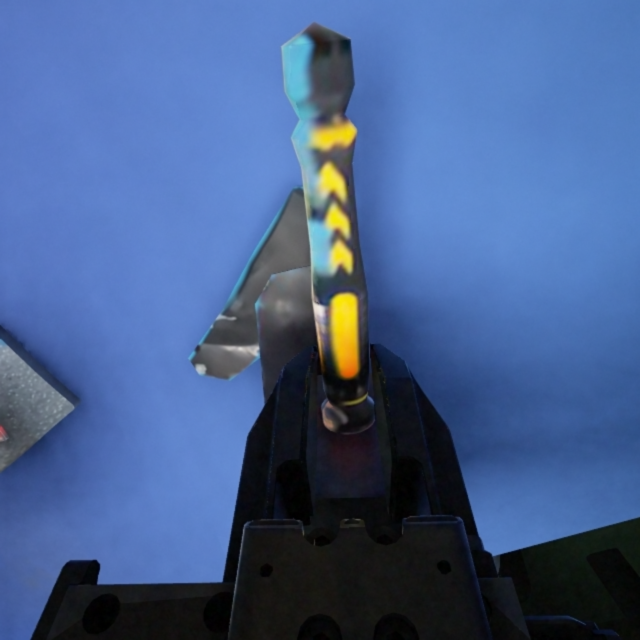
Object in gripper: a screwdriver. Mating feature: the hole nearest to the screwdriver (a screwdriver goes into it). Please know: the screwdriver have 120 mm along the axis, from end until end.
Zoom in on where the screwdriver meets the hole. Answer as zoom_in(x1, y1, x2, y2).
zoom_in(150, 180, 490, 520)
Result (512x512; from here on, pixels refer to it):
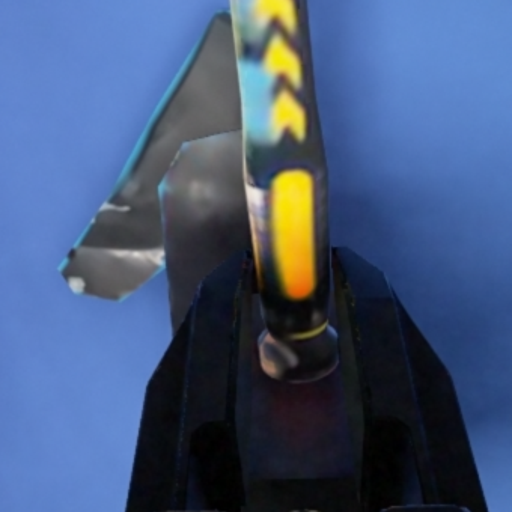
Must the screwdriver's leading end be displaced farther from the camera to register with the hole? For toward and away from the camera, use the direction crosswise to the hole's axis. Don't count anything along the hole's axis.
Yes
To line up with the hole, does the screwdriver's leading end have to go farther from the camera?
Yes
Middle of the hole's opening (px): (297, 346)
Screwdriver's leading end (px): (299, 360)
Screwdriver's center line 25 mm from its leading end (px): (292, 283)
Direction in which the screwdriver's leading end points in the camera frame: [0.10, 0.81, 0.59]
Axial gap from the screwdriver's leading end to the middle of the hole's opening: 6.8 mm
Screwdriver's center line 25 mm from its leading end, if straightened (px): (294, 282)
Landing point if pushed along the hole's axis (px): (300, 379)
